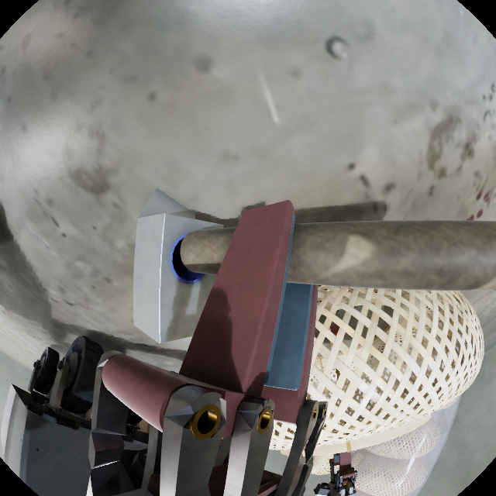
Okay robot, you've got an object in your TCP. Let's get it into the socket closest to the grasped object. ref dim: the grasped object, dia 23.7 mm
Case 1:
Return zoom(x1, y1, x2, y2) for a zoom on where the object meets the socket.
zoom(120, 140, 330, 350)
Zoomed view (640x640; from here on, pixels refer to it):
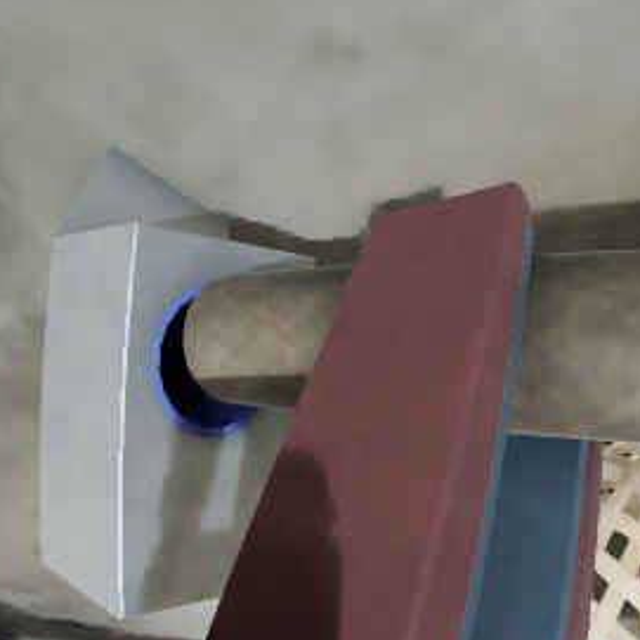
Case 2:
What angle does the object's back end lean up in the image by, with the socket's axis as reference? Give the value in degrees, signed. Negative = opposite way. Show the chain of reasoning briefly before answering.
Leading end at [229, 338]
50 mm back along its center line: [455, 343]
If it were straight, that would be at [456, 352]
The difference has a component of 8.7 px up in the image
At about 7.19 px/mm, that's 8.7 / 7.19 = 1.2 mm
Its back end leans asin(1.2 / 50) = 1° that way, so its leading end points down in the image
Answer: 1
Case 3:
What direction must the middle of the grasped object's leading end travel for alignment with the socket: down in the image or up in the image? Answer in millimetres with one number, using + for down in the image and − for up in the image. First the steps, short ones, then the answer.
Leading end at [229, 338], socket at [216, 360]
Gap along the axis ≈ 0.4 mm
Pushed straight in, it lands at [228, 338]
Its miss has a component of 23.0 px up in the image
Scale that way ≈ 5.36 px/mm
Offset = 23.0 / 5.36 = 4.3 mm
Answer: 4.3
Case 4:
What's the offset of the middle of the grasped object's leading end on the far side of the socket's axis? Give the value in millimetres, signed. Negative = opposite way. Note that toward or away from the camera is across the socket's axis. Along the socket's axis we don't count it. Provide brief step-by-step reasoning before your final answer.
Leading end at [229, 338], socket at [216, 360]
Gap along the axis ≈ 0.4 mm
Pushed straight in, it lands at [228, 338]
Its miss has a component of 9.4 px away from the camera
Scale that way ≈ 4.18 px/mm
Offset = 9.4 / 4.18 = 2.2 mm
Answer: 2.2
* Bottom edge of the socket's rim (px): [212, 429]
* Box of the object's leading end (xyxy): [178, 276, 274, 399]
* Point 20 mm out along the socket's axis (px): [290, 367]
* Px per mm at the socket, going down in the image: 5.4
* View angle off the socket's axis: 38°
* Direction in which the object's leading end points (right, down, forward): [-0.78, -0.01, 0.62]
